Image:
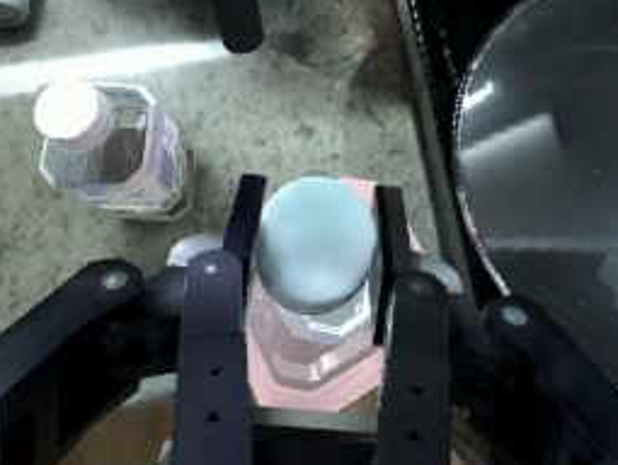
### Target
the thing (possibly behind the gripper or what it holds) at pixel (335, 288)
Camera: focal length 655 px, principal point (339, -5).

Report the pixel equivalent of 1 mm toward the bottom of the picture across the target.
3.5
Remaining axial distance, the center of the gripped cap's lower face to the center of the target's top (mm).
Unclear from nearly end-on: probably 26 to 49 mm. A side view would settle it.
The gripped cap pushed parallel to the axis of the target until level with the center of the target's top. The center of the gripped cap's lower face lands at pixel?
(312, 257)
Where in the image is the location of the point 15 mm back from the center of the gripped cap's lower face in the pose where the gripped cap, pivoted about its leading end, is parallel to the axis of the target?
(314, 248)
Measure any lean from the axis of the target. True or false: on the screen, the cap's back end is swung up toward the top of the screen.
True
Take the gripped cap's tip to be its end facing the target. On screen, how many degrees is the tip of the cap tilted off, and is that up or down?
4.2°, down
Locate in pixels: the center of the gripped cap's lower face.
(313, 251)
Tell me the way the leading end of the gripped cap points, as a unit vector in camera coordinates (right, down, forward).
[-0.07, 0.48, 0.88]
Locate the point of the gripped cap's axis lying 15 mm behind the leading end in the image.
(316, 243)
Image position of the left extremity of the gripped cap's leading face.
(255, 251)
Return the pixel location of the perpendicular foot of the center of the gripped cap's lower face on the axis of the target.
(340, 288)
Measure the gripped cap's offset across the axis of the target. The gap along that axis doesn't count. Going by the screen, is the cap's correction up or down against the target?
The correction is down on the screen.
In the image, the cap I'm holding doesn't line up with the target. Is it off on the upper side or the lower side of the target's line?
upper
